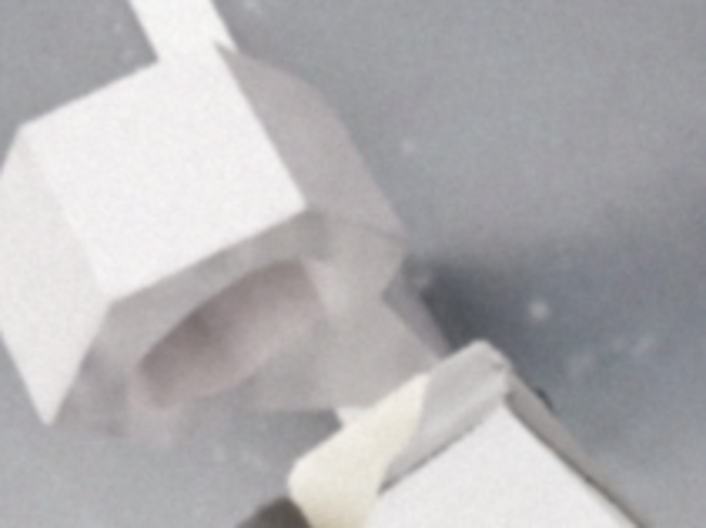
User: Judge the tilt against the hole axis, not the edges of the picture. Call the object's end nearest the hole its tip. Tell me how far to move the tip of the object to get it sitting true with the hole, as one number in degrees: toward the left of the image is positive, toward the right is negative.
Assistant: -2°
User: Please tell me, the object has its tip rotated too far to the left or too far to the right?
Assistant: Too far to the left.
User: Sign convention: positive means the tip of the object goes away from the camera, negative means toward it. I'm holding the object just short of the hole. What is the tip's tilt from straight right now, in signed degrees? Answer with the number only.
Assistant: -13
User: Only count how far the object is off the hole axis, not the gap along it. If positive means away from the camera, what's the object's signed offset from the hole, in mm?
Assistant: -10 mm
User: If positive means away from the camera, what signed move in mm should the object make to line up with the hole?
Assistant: +10 mm
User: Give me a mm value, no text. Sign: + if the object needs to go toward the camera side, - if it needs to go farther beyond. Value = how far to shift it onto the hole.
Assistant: -10
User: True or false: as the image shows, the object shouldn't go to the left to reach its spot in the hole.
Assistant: False
